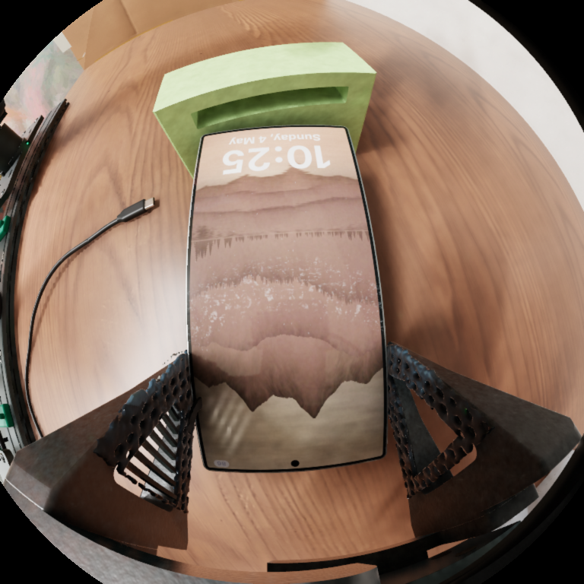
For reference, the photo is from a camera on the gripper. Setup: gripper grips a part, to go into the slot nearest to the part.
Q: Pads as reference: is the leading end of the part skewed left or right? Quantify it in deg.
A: Right, 1°
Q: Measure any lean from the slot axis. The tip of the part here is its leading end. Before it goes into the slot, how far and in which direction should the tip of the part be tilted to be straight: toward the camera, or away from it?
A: 2° away from the camera
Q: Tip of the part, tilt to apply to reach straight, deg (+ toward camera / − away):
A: -2°
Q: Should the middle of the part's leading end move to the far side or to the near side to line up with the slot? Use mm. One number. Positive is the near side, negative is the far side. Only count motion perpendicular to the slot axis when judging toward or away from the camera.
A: 13.9
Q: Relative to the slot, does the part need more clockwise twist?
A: No.
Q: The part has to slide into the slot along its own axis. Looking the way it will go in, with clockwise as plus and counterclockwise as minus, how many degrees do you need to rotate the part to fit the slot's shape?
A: -2°
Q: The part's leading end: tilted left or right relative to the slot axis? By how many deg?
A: Right, 10°
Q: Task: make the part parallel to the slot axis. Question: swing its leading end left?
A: Yes
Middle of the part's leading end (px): (275, 130)
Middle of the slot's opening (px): (271, 102)
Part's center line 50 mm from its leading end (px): (277, 207)
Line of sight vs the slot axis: 33°
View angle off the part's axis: 43°
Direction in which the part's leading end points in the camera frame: [-0.05, -0.99, 0.15]
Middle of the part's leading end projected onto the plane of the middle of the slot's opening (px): (272, 122)
